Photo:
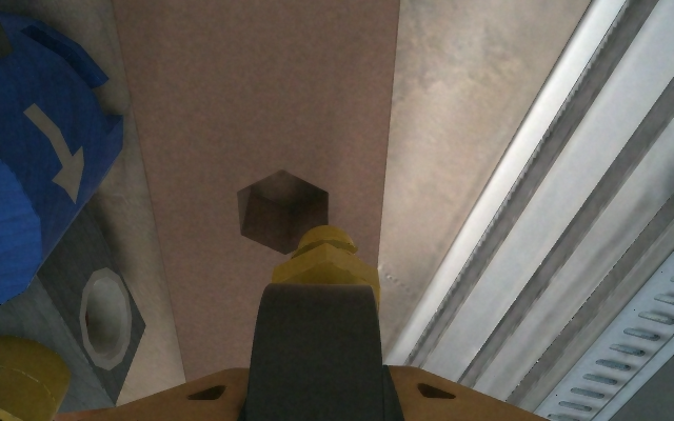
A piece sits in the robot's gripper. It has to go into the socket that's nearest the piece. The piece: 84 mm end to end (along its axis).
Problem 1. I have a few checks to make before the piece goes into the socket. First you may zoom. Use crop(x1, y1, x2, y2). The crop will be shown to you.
crop(120, 61, 480, 421)
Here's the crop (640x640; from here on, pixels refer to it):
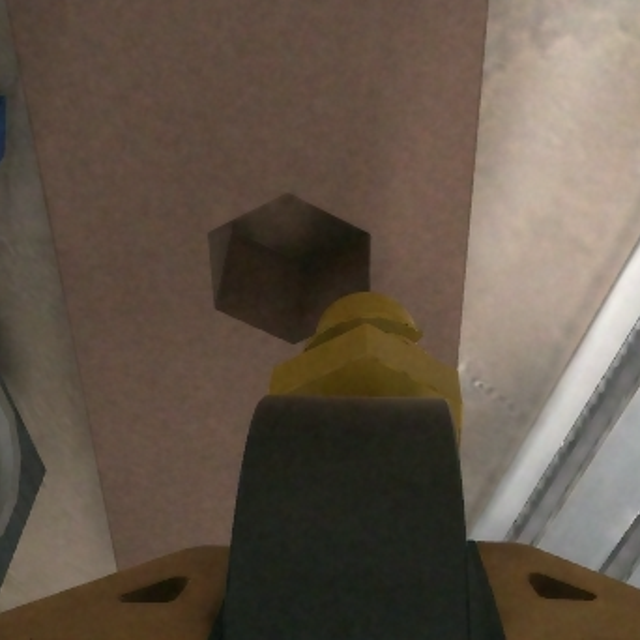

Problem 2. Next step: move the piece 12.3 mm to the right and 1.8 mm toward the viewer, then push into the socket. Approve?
No. That move goes the wrong way. Swing the piece's rear end 6° away from the viewer, pivoting on its leading end. Shift the piece 12.3 mm to the left and 1.8 mm toward the viewer. Then push it straight in.
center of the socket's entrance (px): (290, 272)
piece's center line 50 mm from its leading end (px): (362, 572)
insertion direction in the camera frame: [-0.02, -0.54, 0.84]
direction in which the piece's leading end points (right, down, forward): [-0.01, -0.45, 0.89]
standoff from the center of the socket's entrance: 11.8 mm
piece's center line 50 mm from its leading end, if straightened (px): (367, 608)
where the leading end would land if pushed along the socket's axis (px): (366, 285)
